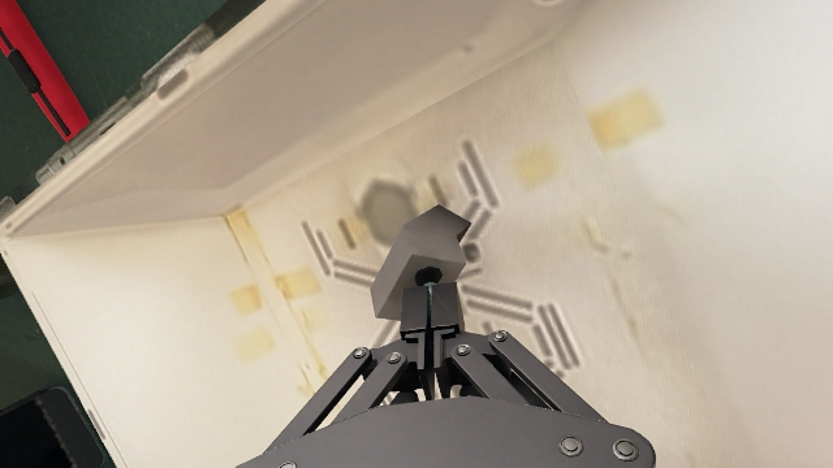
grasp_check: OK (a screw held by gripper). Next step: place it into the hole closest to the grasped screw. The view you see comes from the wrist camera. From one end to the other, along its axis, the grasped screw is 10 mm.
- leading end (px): (430, 285)
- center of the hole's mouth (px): (428, 277)
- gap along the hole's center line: 1.0 mm
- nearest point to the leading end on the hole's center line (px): (428, 279)
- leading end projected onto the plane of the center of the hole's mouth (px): (429, 283)

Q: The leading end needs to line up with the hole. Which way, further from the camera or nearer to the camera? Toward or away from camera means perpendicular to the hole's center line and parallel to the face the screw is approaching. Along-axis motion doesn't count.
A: nearer

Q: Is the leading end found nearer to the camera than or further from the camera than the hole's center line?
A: further

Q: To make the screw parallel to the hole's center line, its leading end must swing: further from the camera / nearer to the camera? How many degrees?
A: Unclear from this view: probably between 13° nearer and 16° further. A closer look or another angle would help.
